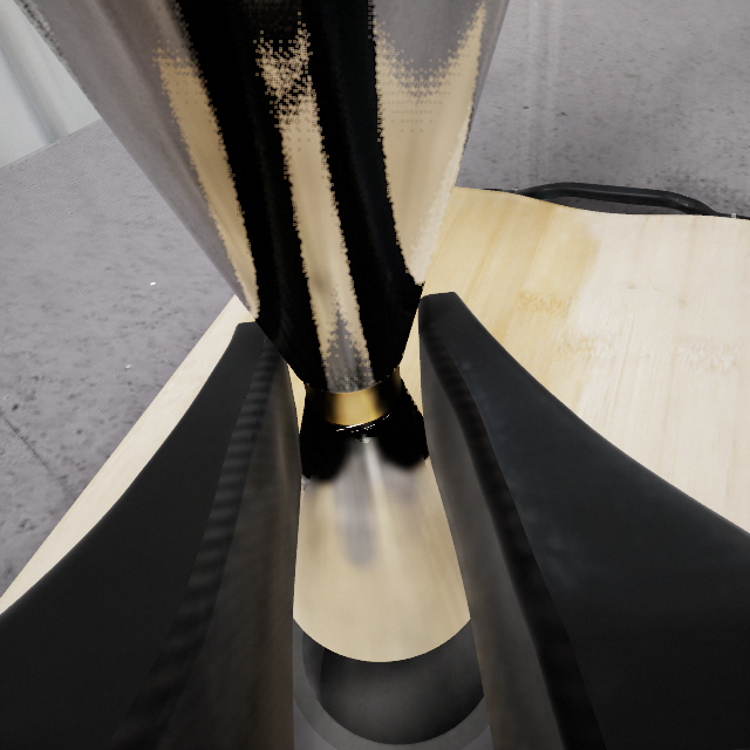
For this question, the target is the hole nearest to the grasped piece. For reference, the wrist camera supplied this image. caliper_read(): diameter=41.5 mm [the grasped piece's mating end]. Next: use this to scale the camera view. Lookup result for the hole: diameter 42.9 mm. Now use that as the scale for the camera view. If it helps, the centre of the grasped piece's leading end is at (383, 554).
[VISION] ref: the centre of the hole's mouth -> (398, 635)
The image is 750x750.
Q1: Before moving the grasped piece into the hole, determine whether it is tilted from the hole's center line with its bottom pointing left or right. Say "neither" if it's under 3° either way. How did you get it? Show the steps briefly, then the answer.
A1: Bottom at (383, 554)
50 mm back along its center line: (352, 380)
If it were straight, that would be at (343, 387)
The difference has a component of 10.2 px right
At about 7.08 px/mm, that's 10.2 / 7.08 = 1.4 mm
Its top leans asin(1.4 / 50) = 2° that way, so its bottom points left
Answer: neither
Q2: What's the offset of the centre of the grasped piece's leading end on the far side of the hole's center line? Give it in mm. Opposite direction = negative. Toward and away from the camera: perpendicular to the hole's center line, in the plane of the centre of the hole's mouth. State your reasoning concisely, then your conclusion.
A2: Bottom at (383, 554), hole at (398, 635)
Gap along the axis ≈ 25.7 mm
Pushed straight in, it lands at (396, 608)
Its miss has a component of 27.2 px away from the camera
Scale that way ≈ 4.45 px/mm
Offset = 27.2 / 4.45 = 6.1 mm
Answer: 6.1
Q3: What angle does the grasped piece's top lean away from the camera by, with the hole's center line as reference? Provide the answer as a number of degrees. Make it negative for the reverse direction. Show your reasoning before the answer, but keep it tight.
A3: If it were straight, the grasped piece would be seen about 28° from end-on
It's seen about 29° from end-on
Its top leans 29 - 28 = 1° away from the camera, so its bottom points towards the camera
Answer: 1
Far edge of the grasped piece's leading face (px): (362, 470)
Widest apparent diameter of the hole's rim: 200 px
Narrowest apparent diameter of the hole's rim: 195 px
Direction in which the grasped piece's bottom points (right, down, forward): [0.10, 0.69, 0.72]
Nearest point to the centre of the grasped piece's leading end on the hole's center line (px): (386, 584)
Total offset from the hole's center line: 6.2 mm
